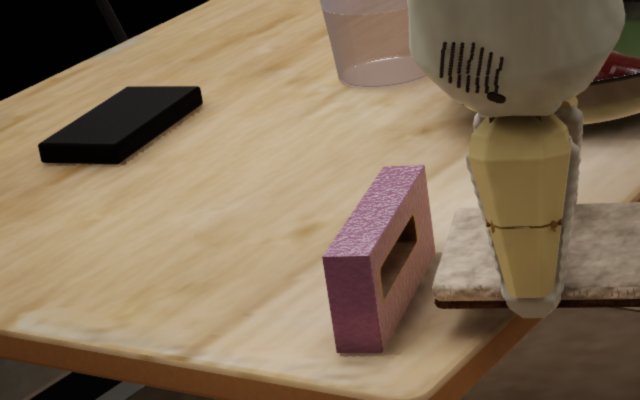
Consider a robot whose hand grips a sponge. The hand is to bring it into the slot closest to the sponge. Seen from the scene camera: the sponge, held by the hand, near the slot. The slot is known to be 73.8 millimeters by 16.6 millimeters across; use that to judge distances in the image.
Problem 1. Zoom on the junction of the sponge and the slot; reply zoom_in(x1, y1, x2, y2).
zoom_in(280, 40, 640, 400)
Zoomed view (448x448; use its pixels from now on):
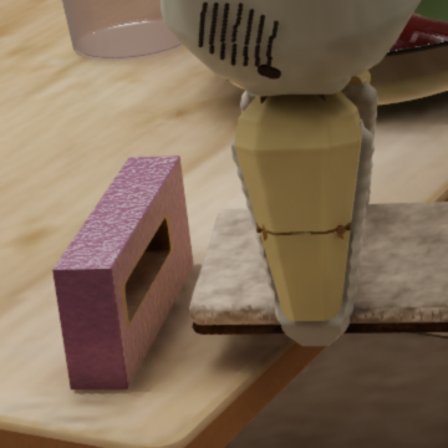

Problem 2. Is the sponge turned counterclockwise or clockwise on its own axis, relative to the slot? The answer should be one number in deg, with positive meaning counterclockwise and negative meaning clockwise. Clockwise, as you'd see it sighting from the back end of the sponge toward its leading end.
+12

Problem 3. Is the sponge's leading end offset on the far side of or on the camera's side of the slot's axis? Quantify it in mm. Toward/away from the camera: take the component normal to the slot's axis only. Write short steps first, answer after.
Leading end at [203, 269], slot at [148, 267]
Gap along the axis ≈ 23.6 mm
Pushed straight in, it lands at [147, 271]
Its miss has a component of 1.3 px towards the camera
Scale that way ≈ 0.64 px/mm
Offset = 1.3 / 0.64 = 2.0 mm
=> camera's side, 2.0 mm

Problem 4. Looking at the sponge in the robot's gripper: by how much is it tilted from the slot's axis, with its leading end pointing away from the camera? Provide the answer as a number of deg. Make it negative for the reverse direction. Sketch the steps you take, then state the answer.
If it were straight, the sponge would be seen about 76° from end-on
It's seen about 77° from end-on
Its back end leans 77 - 76 = 1° away from the camera, so its leading end points towards the camera
=> -1
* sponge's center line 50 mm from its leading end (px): [325, 267]
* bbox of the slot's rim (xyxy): [123, 214, 170, 323]
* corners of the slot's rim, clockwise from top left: [166, 214], [170, 250], [129, 323], [123, 285]
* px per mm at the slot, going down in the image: 2.4
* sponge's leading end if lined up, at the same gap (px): [204, 266]
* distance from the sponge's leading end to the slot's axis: 2.5 mm
